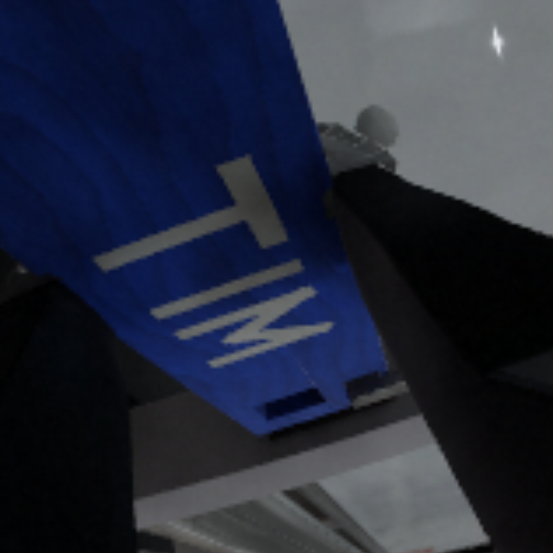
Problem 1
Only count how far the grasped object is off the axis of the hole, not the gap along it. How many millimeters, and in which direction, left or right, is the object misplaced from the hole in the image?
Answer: 3.8 mm, right
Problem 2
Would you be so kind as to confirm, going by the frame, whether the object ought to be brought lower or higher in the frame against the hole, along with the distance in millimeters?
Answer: Higher, 4.9 mm
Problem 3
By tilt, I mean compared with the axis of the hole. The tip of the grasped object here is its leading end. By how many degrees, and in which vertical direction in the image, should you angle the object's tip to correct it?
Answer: 4° down
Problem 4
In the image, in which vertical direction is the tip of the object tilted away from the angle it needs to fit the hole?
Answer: Up
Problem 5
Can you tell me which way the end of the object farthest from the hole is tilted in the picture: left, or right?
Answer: Right
